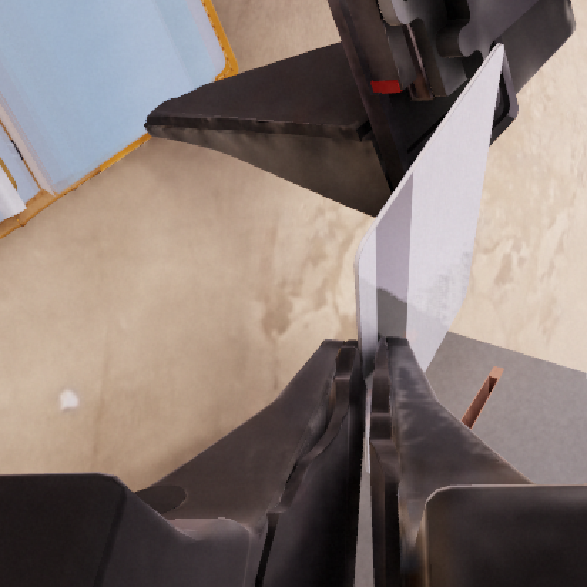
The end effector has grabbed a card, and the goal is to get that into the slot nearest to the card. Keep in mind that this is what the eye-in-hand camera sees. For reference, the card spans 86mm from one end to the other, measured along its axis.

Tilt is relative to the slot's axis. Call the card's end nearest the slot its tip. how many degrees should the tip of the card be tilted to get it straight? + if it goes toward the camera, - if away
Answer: +16°

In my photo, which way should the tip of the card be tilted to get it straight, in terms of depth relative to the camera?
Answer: Toward the camera

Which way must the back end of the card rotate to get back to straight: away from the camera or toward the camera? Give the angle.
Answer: Away from the camera, 16°

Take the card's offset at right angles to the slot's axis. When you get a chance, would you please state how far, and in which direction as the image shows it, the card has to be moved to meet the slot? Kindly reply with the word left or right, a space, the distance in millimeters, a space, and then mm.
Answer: right 7 mm

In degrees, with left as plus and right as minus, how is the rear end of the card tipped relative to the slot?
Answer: -4°

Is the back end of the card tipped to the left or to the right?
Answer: right

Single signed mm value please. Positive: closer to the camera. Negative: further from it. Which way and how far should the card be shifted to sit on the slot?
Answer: 6
